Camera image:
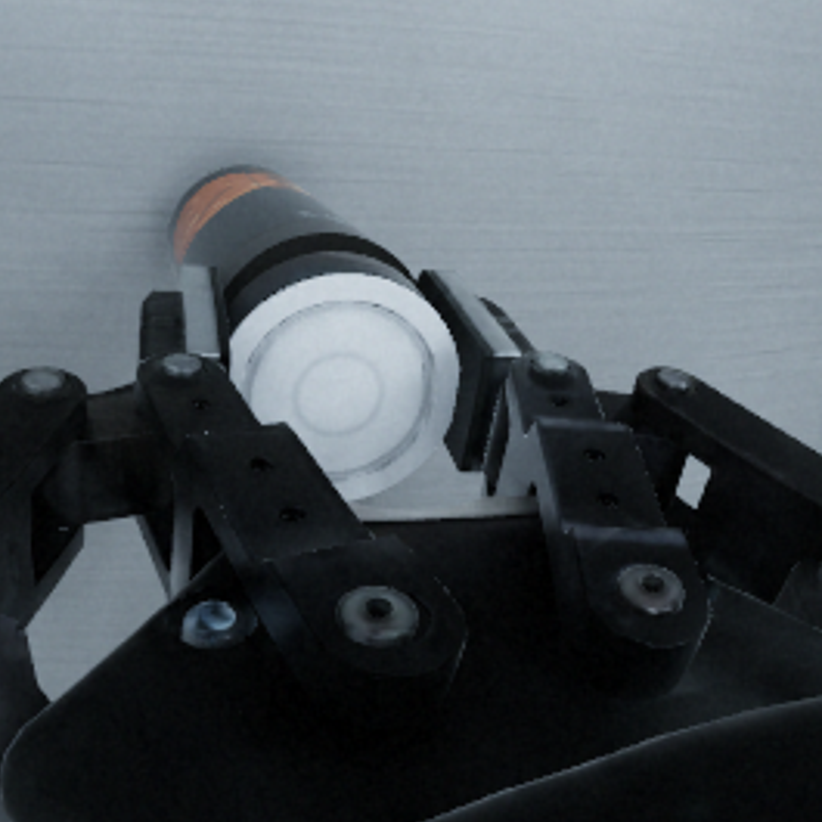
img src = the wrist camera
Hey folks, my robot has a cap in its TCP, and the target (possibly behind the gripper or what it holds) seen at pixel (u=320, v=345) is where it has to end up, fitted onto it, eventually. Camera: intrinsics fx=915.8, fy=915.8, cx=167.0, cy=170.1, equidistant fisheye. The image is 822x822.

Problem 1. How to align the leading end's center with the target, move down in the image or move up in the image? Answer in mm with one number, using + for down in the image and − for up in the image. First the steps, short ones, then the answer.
Leading end at [326, 364], target at [320, 345]
Gap along the axis ≈ 3.2 mm
Pushed straight on, it lands at [321, 358]
Its miss has a component of 12.7 px down in the image
Scale that way ≈ 5.38 px/mm
Offset = 12.7 / 5.38 = 2.4 mm
Final answer: -2.4
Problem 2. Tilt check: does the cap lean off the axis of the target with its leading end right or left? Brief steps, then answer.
Leading end at [326, 364]
10 mm back along its center line: [336, 388]
If it were straight, that would be at [340, 386]
The difference has a component of 4.4 px left
At about 5.98 px/mm, that's 4.4 / 5.98 = 0.7 mm
Its tail end leans asin(0.7 / 10) = 4° that way, so its leading end points right
Final answer: Right
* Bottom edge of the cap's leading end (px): [319, 467]
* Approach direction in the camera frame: [-0.08, -0.15, 0.99]
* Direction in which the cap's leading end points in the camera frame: [0.00, -0.19, 0.98]
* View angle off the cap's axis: 25°
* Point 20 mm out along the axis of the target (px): [350, 388]
